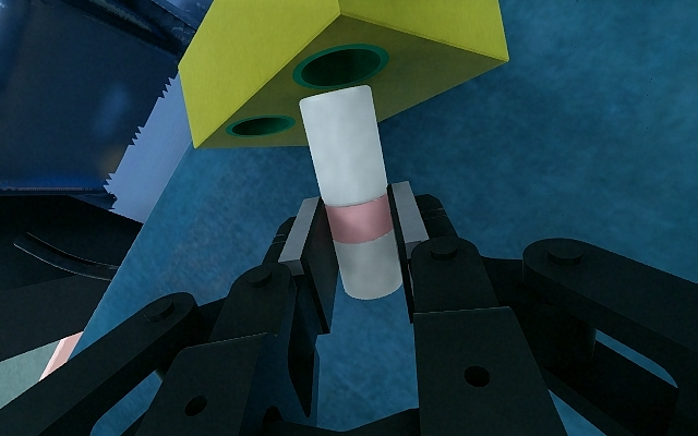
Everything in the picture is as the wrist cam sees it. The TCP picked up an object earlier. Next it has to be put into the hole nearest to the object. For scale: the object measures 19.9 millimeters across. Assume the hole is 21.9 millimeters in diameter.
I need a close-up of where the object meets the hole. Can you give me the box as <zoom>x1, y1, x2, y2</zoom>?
<zoom>190, 20, 540, 370</zoom>
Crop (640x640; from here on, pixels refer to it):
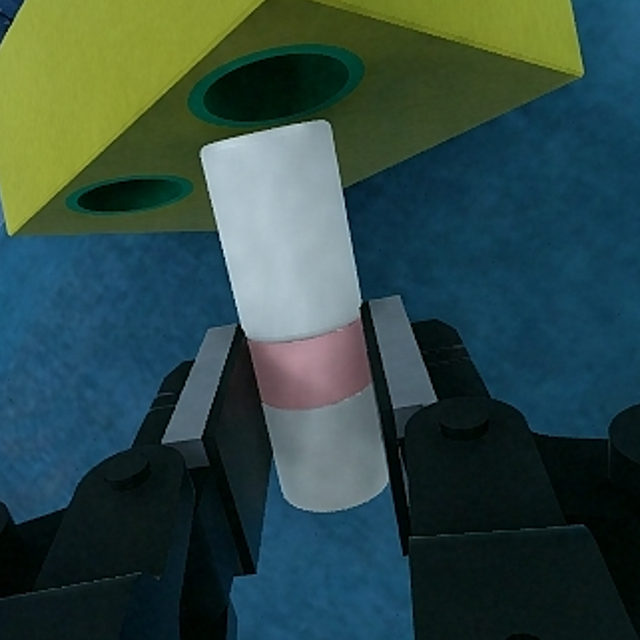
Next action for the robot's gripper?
Swing the object's rear end 17.2 deg toward the viewer, pivoting on its leading end. Move the object 3 mm to the right. Then guide it straight in.
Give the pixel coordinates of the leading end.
(263, 133)
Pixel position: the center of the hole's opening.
(276, 91)
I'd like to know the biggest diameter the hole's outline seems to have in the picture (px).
149 px
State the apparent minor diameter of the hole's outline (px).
61 px
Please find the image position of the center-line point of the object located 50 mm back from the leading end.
(326, 432)
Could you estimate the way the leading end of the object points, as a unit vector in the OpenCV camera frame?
[-0.20, -0.93, -0.31]
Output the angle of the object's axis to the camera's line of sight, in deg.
87.9 deg
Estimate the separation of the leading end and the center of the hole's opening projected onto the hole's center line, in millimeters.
6 mm
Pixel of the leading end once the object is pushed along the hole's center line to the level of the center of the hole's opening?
(256, 95)
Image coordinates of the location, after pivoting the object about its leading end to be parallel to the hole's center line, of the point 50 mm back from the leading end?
(327, 460)
